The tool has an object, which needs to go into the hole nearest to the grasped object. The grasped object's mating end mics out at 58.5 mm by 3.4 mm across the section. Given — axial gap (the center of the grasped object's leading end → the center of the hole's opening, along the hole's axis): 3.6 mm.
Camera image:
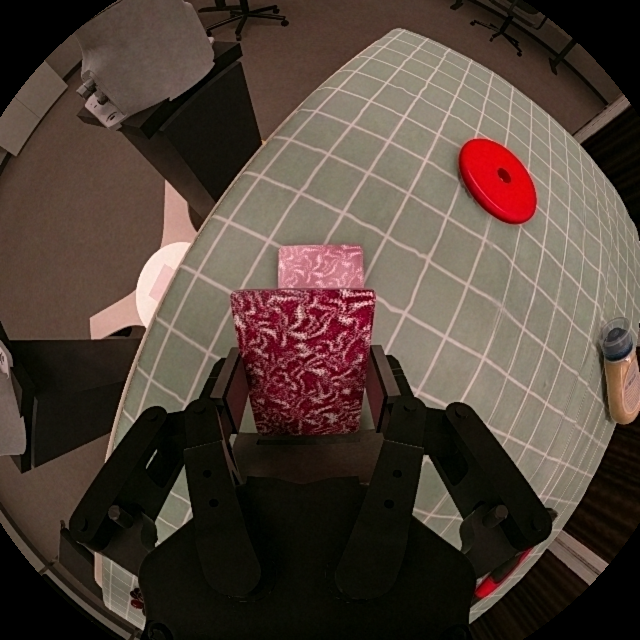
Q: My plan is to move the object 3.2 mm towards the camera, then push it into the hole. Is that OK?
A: Not yet. Swing the object's tail end 15° away from the camera, pivoting on its leading end. Then make that move, and push it straight in.
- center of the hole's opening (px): (308, 442)
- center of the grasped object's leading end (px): (308, 434)
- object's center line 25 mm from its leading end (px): (307, 404)
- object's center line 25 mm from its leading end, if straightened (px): (307, 397)
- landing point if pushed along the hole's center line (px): (308, 438)
